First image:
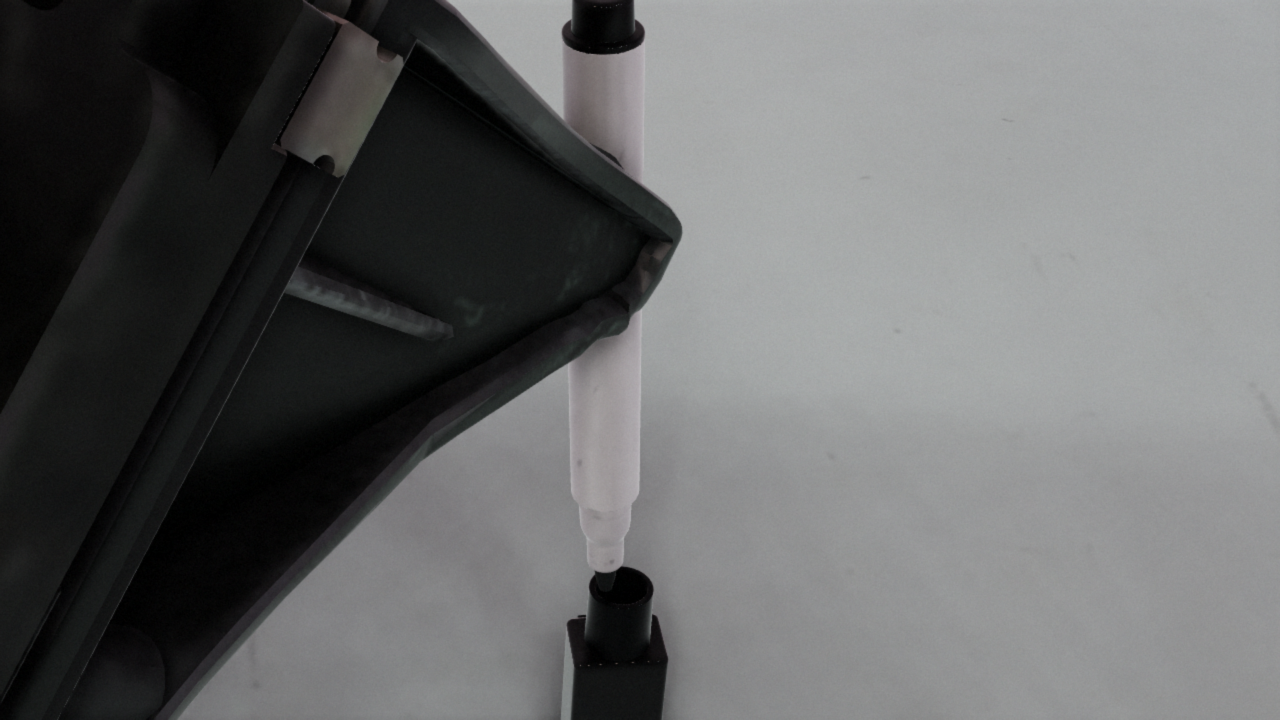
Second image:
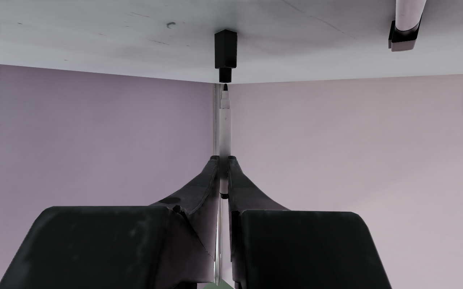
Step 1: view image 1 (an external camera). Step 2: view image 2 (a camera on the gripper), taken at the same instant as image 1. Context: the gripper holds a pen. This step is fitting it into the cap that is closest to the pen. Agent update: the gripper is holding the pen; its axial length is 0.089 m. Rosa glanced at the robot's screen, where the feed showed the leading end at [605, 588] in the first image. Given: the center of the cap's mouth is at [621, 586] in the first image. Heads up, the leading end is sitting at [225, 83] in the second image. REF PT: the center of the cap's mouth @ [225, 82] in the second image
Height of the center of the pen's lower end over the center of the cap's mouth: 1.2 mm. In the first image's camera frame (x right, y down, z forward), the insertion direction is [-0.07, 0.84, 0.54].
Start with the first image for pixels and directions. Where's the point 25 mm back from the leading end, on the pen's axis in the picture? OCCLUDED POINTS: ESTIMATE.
[605, 450]

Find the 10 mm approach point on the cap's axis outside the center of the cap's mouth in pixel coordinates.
[625, 531]

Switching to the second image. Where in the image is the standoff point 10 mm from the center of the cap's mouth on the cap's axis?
[225, 96]

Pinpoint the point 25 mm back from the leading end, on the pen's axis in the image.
[225, 117]

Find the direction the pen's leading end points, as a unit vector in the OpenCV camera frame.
[0.01, -0.99, -0.16]

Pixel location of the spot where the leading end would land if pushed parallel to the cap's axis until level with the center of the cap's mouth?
[225, 82]

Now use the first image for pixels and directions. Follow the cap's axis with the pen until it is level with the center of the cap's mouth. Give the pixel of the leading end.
[605, 594]

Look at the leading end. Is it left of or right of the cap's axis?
Left

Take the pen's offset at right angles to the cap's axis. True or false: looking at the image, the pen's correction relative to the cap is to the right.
True

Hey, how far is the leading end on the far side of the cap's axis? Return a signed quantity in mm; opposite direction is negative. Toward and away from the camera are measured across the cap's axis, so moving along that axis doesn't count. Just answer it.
-2.0

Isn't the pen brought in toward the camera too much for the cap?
Yes

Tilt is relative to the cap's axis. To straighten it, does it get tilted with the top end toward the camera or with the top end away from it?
Top away

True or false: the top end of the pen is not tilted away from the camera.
True

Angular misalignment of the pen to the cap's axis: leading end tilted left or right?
Right

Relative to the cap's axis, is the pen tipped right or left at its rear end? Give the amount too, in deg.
3° left
